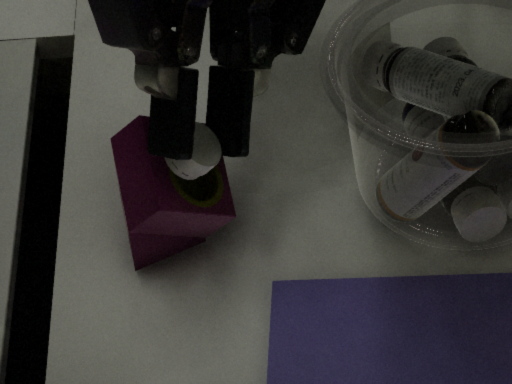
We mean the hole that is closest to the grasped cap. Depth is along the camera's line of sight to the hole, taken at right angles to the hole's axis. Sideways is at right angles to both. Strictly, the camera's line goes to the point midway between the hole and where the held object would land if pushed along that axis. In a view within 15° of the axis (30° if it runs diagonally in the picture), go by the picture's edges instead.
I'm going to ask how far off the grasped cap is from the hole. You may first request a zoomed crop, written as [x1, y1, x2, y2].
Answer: [90, 80, 260, 250]
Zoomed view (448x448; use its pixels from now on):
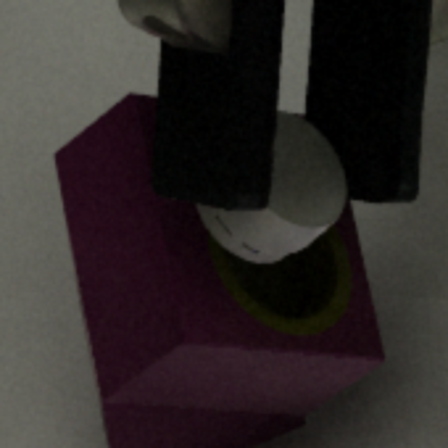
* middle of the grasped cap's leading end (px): [245, 205]
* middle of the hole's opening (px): [280, 255]
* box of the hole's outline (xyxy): [221, 191, 337, 319]
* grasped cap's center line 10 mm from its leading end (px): [281, 178]
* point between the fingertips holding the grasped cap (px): [291, 198]
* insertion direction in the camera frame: [-0.60, 0.41, 0.69]
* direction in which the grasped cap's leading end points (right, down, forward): [-0.61, 0.43, 0.67]
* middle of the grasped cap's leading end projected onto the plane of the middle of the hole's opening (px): [220, 224]
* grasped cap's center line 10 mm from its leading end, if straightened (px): [280, 179]
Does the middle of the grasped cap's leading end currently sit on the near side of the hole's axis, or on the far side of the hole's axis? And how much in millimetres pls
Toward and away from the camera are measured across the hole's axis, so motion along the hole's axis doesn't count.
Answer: near side, 6.7 mm
